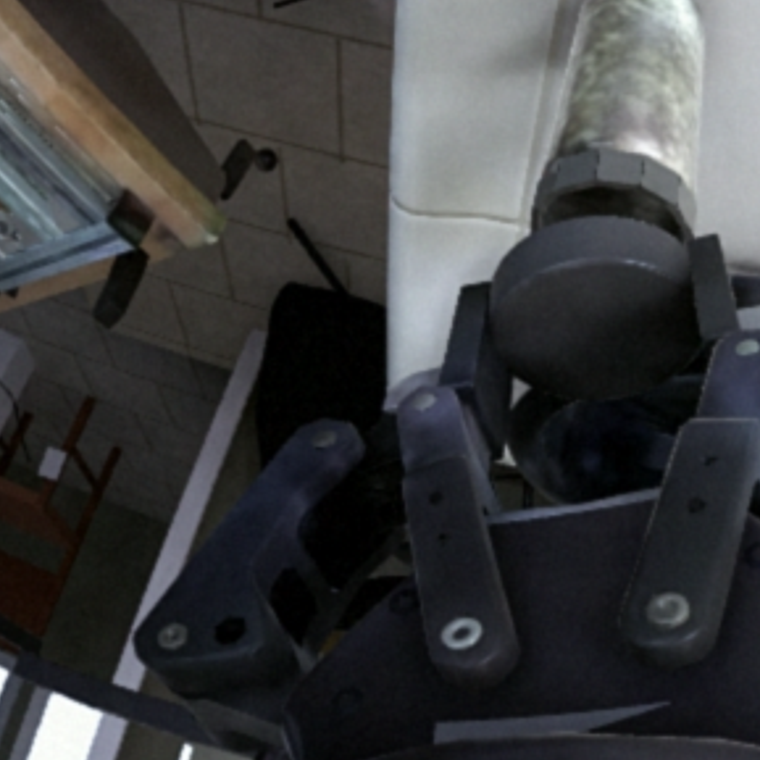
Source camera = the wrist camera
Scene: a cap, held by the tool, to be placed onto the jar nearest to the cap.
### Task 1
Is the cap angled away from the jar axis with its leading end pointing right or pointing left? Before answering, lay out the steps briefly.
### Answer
Leading end at [595, 292]
10 mm back along its center line: [598, 326]
If it were straight, that would be at [589, 330]
The difference has a component of 8.3 px right
At about 4.8 px/mm, that's 8.3 / 4.8 = 1.7 mm
Its rear end leans asin(1.7 / 10) = 10° that way, so its leading end points left
=> Left

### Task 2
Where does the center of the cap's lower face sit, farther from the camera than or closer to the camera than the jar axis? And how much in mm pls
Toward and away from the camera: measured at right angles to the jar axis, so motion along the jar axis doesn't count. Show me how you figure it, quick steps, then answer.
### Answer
Leading end at [595, 292], jar at [610, 239]
Gap along the axis ≈ 21.3 mm
Pushed straight on, it lands at [607, 219]
Its miss has a component of 18.5 px closer to the camera
Scale that way ≈ 2.76 px/mm
Offset = 18.5 / 2.76 = 6.7 mm
=> 6.7 mm closer

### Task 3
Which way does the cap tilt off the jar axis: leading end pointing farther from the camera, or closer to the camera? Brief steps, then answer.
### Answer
Leading end at [595, 292]
10 mm back along its center line: [598, 326]
If it were straight, that would be at [589, 330]
The difference has a component of 3.4 px closer to the camera
At about 2.67 px/mm, that's 3.4 / 2.67 = 1.3 mm
Its rear end leans asin(1.3 / 10) = 7° that way, so its leading end points farther from the camera
=> Farther

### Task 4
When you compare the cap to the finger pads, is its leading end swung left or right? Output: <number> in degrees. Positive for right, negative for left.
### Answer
0
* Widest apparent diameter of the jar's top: 165 px
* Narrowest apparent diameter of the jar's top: 105 px
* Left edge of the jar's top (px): [527, 226]
